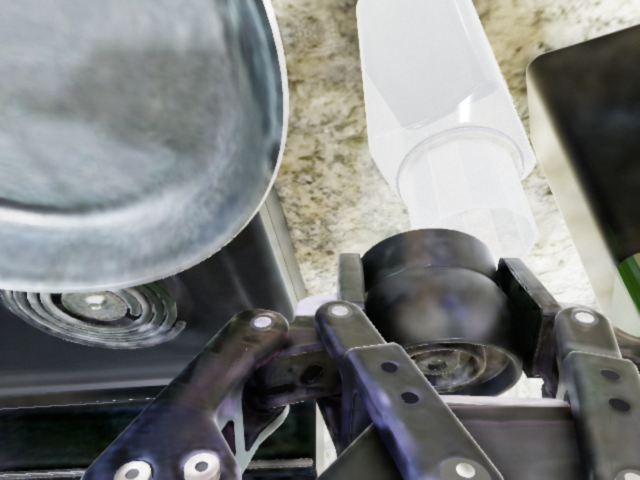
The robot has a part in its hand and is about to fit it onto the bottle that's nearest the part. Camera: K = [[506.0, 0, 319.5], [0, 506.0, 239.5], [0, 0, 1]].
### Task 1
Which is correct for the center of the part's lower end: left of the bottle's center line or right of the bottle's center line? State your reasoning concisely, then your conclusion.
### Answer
Leading end at (423,273), bottle at (475,245)
Gap along the axis ≈ 7.5 mm
Pushed straight on, it lands at (420,255)
Its miss has a component of 56.0 px left
Scale that way ≈ 2.94 px/mm
Offset = 56.0 / 2.94 = 19.0 mm
Answer: Left

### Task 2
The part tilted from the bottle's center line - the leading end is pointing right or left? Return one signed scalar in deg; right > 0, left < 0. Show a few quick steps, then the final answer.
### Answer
Leading end at (423,273)
30 mm back along its center line: (435,351)
If it were straight, that would be at (435,352)
The difference has a component of 0.3 px left
At about 3.31 px/mm, that's 0.3 / 3.31 = 0.1 mm
Its tail end leans asin(0.1 / 30) = 0° that way
Answer: 0

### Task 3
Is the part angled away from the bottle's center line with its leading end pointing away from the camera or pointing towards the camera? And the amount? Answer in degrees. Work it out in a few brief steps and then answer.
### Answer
Leading end at (423,273)
30 mm back along its center line: (435,351)
If it were straight, that would be at (435,352)
The difference has a component of 0.8 px towards the camera
At about 1.52 px/mm, that's 0.8 / 1.52 = 0.5 mm
Its tail end leans asin(0.5 / 30) = 1° that way, so its leading end points away from the camera
Answer: Away, 1°

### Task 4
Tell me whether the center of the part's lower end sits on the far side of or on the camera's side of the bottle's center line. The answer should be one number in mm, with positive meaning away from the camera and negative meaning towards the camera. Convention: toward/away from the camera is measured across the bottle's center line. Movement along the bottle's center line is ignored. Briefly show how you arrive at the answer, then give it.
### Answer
Leading end at (423,273), bottle at (475,245)
Gap along the axis ≈ 7.5 mm
Pushed straight on, it lands at (420,255)
Its miss has a component of 0.5 px away from the camera
Scale that way ≈ 1.73 px/mm
Offset = 0.5 / 1.73 = 0.3 mm
Answer: +0.3
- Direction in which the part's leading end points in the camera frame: [0.01, -0.76, 0.65]
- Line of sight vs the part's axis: 54°
